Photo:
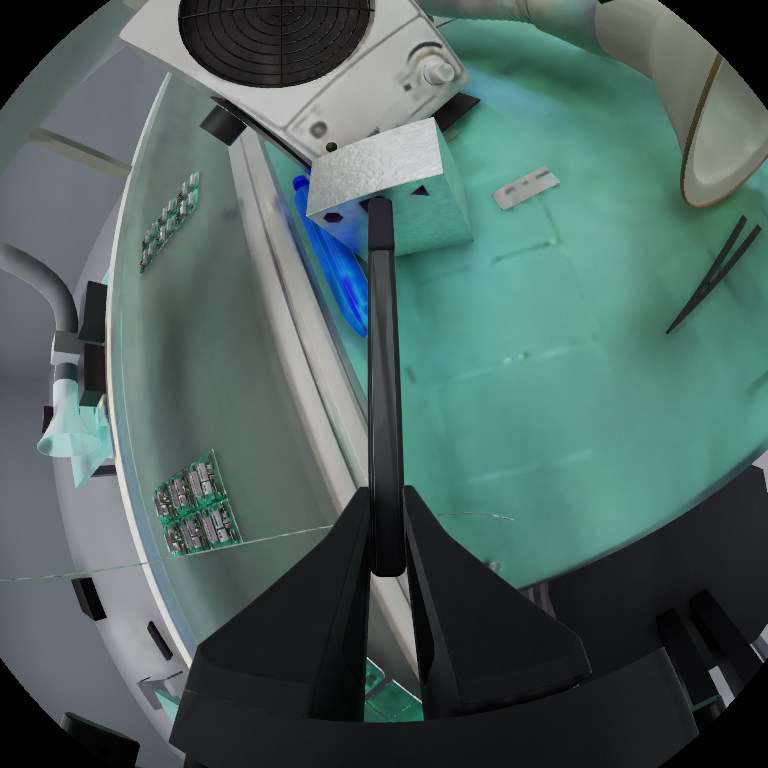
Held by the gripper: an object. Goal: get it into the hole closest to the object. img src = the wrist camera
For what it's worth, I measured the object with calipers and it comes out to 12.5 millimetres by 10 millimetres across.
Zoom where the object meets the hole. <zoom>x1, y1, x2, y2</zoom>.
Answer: <zoom>310, 160, 440, 290</zoom>
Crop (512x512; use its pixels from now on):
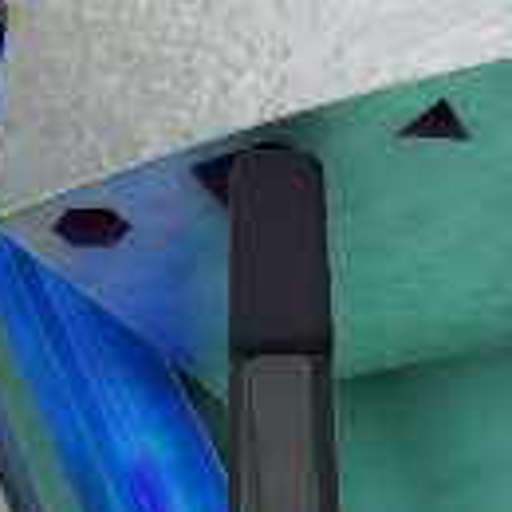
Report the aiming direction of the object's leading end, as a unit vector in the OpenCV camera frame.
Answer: [-0.02, -0.94, 0.33]
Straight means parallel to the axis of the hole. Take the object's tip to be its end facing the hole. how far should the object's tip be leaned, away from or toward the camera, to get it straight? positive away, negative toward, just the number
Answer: -14°
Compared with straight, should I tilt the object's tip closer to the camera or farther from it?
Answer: Closer to the camera.
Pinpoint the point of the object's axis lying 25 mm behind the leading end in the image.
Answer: (279, 295)
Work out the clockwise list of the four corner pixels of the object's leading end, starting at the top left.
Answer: (232, 146), (319, 144), (319, 198), (235, 200)
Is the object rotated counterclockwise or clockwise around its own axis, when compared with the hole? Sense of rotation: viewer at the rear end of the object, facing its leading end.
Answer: Clockwise
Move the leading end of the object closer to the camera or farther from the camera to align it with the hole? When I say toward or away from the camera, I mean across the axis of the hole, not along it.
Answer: Farther
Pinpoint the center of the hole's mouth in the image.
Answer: (253, 174)
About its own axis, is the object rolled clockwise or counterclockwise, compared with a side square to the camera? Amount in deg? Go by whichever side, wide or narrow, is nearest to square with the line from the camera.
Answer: 0°
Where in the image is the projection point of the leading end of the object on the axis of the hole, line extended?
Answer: (253, 194)
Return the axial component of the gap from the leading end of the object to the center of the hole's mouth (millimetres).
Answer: 3.6
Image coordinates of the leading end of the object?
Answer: (277, 172)
